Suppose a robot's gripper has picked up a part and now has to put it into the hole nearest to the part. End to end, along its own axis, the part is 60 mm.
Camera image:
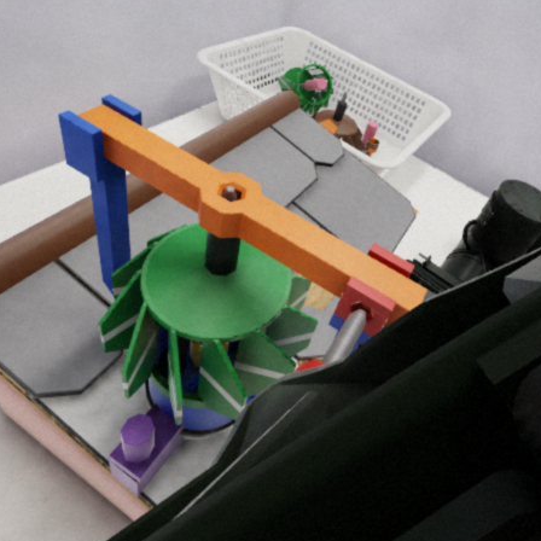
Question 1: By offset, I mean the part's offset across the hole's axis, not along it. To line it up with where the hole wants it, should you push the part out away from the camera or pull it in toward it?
Push out
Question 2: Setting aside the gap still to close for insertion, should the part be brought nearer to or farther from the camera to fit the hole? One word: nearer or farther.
farther
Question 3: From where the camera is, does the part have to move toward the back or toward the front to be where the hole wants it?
back
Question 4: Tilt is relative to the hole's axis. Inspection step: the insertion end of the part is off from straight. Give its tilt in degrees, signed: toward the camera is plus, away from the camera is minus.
-11°
